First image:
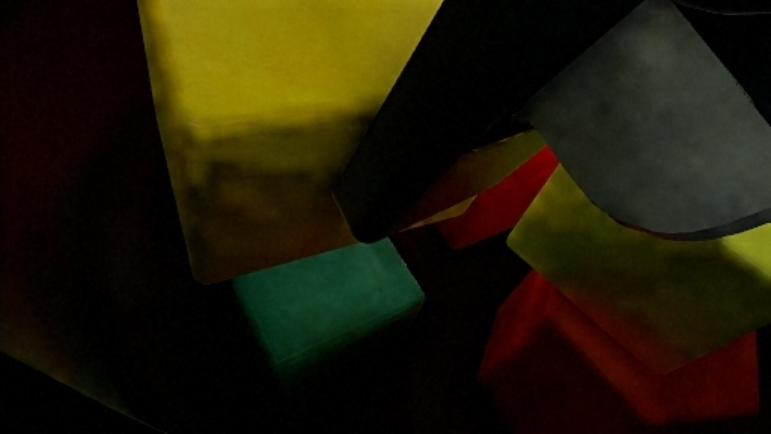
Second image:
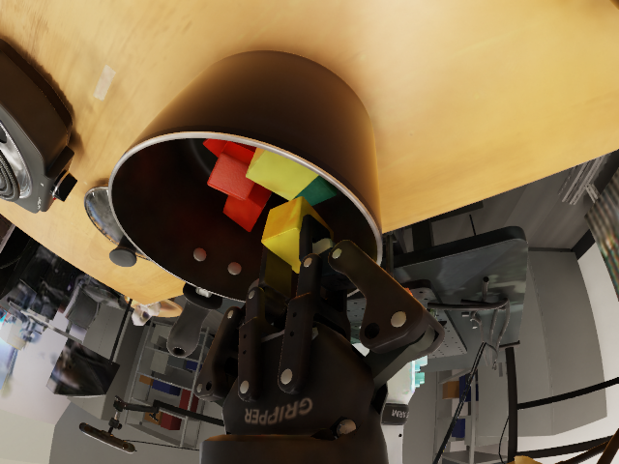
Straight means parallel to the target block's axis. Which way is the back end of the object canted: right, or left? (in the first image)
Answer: It's canted right.
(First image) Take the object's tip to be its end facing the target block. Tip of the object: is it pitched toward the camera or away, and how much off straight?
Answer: Away, 2.5°
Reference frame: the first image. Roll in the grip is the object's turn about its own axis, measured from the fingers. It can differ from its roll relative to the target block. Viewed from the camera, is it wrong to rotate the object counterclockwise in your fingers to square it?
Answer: No
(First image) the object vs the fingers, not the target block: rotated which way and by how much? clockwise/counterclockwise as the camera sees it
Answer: clockwise, 6.6°
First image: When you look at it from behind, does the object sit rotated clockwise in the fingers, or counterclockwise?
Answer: clockwise
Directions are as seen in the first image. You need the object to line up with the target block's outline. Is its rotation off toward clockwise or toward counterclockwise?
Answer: It's off toward clockwise.
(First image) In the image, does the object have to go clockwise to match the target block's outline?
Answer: No.
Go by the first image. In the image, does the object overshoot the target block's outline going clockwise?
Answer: Yes.
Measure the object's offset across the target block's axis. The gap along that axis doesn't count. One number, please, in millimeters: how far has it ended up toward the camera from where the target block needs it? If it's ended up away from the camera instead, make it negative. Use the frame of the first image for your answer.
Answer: -0.8 mm
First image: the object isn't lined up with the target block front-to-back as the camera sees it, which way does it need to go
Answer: forward, toward the camera
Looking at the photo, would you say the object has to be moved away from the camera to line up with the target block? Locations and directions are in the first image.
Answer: No
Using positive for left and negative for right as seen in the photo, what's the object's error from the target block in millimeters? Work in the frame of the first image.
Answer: +2.5 mm
